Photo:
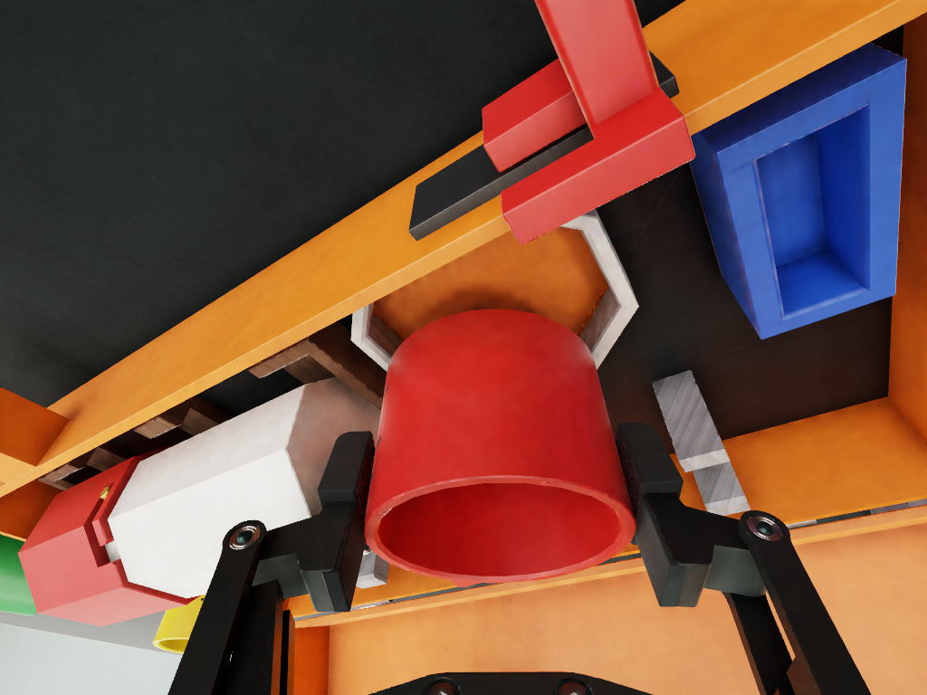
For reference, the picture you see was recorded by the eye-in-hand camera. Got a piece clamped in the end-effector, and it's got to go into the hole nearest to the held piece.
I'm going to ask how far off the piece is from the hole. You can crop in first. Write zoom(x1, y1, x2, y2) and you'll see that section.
zoom(190, 80, 710, 600)
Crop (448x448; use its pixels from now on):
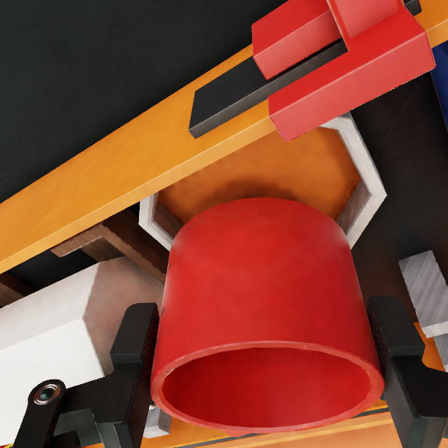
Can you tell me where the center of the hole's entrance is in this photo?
[257, 210]
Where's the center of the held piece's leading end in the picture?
[259, 262]
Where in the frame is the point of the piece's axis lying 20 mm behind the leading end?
[261, 318]
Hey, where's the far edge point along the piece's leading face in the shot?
[260, 310]
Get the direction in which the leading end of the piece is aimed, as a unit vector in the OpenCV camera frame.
[0.00, -0.73, 0.69]
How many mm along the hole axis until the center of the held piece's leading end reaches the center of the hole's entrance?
3 mm
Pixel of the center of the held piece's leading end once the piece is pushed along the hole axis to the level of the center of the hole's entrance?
[258, 255]
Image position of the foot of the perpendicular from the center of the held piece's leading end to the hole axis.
[257, 218]
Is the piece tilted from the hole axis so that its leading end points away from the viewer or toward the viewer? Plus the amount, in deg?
0°
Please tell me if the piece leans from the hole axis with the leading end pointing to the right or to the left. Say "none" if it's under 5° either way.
none
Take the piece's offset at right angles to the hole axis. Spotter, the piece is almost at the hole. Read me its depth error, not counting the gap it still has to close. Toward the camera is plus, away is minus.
-20 mm
